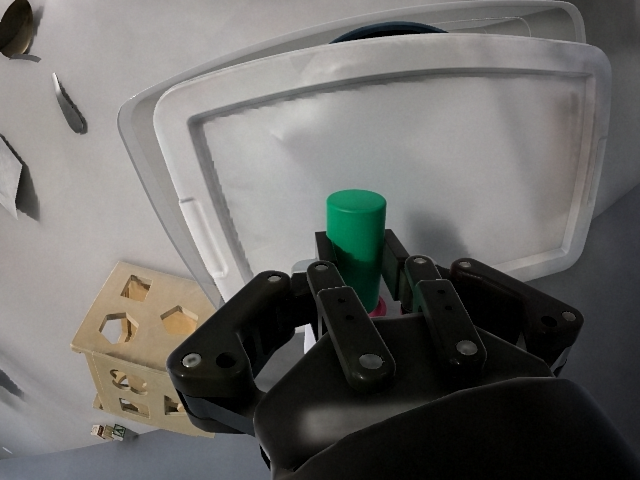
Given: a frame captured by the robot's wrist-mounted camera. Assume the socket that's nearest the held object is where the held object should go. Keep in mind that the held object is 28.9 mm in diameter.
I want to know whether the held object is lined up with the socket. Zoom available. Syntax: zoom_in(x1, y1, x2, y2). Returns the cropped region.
zoom_in(270, 130, 500, 360)
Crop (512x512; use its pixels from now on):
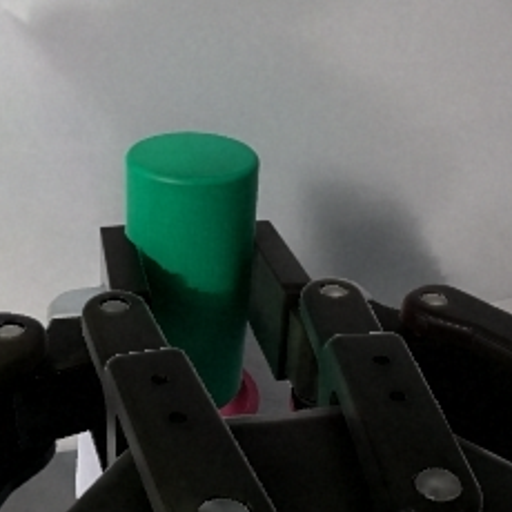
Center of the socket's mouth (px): [191, 390]
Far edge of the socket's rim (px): [198, 352]
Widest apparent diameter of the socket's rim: 118 px
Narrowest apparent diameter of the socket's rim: 80 px
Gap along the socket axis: 2.8 mm
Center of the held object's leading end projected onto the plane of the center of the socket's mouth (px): [182, 389]
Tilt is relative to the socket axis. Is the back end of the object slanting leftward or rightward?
It slants leftward.
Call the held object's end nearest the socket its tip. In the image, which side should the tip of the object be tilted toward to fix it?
Left
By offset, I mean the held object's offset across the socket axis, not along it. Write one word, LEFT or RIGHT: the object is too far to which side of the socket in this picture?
LEFT
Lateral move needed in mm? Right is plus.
2.2 mm
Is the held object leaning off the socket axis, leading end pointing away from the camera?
No
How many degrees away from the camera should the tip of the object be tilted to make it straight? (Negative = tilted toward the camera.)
3°
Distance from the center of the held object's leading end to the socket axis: 2.2 mm
